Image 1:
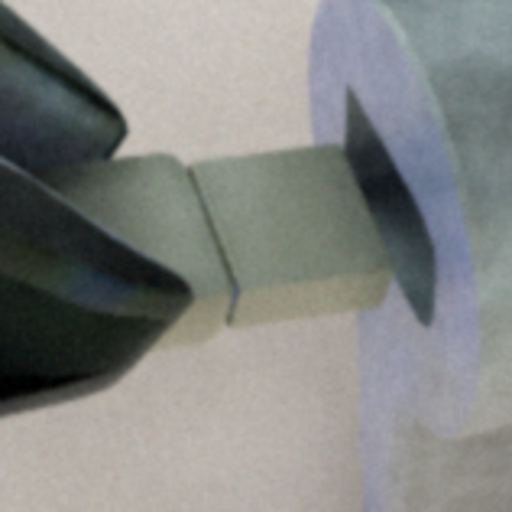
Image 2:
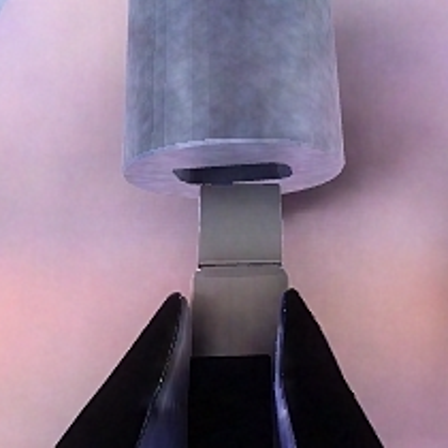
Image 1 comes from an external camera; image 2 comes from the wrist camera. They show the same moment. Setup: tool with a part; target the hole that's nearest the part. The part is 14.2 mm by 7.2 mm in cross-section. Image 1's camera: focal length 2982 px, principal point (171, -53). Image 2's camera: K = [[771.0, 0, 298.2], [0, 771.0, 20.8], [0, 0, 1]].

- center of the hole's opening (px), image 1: (388, 210)
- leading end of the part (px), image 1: (362, 223)
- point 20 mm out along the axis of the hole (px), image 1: (125, 277)
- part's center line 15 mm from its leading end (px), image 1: (166, 250)
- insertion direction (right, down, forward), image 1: [0.95, -0.21, 0.24]
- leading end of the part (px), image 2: (240, 188)
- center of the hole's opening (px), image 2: (234, 174)
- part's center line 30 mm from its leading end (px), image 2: (240, 409)
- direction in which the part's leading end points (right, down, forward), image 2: [-0.04, -0.83, 0.55]
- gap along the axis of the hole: 2.3 mm
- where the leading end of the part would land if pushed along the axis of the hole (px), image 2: (240, 173)
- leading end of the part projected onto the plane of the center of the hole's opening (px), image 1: (393, 215)

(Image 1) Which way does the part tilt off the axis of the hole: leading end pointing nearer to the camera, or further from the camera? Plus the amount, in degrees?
further, 6°

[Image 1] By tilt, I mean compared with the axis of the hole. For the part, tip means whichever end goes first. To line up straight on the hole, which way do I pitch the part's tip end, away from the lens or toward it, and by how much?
Toward the lens, 6°

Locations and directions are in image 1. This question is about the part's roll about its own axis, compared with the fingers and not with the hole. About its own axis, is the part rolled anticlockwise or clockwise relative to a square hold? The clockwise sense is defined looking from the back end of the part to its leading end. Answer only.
clockwise

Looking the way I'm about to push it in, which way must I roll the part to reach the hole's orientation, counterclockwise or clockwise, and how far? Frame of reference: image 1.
Counterclockwise, 8°.

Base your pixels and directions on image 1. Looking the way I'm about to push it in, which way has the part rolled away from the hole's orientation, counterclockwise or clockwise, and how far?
Clockwise, 8°.

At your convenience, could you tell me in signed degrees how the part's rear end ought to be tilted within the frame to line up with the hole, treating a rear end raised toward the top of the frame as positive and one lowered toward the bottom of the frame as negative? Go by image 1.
-6°

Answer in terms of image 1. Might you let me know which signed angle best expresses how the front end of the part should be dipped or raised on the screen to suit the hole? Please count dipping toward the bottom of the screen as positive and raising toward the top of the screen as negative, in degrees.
-6°

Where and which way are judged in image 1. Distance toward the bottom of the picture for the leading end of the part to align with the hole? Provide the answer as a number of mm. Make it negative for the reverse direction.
-0.4

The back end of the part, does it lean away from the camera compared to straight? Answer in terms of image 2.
No
